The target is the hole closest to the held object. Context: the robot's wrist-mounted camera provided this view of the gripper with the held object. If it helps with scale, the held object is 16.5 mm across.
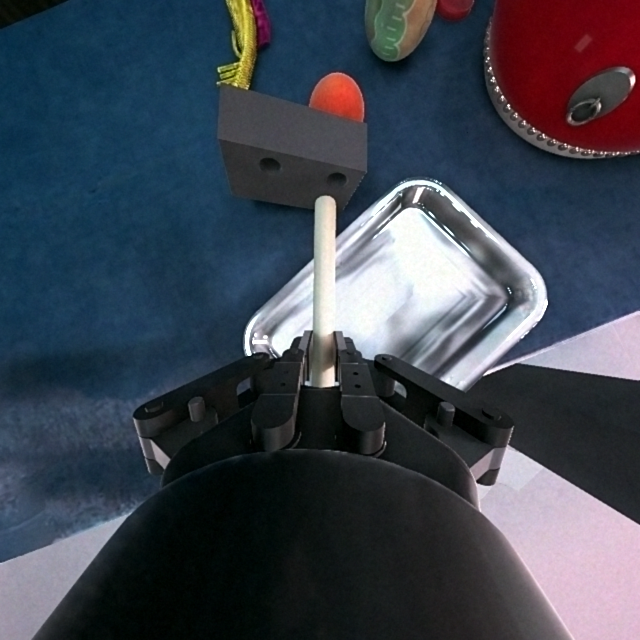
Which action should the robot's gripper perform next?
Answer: Move the held object 8.9 mm right and 7.8 mm away from the camera. Then push it straight in.
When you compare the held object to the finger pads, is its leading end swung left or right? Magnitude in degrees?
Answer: 0 deg
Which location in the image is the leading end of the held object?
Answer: (325, 200)
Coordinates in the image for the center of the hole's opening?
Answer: (336, 180)
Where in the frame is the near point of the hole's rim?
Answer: (336, 172)
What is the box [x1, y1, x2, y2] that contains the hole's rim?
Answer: [326, 172, 346, 187]
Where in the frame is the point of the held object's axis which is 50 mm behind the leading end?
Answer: (324, 260)
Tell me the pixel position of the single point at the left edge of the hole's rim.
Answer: (326, 180)
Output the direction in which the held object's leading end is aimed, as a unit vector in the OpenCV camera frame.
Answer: [0.02, -0.99, 0.10]
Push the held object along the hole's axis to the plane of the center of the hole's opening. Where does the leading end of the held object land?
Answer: (325, 173)
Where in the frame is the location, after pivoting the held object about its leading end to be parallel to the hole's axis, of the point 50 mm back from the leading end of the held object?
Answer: (324, 260)
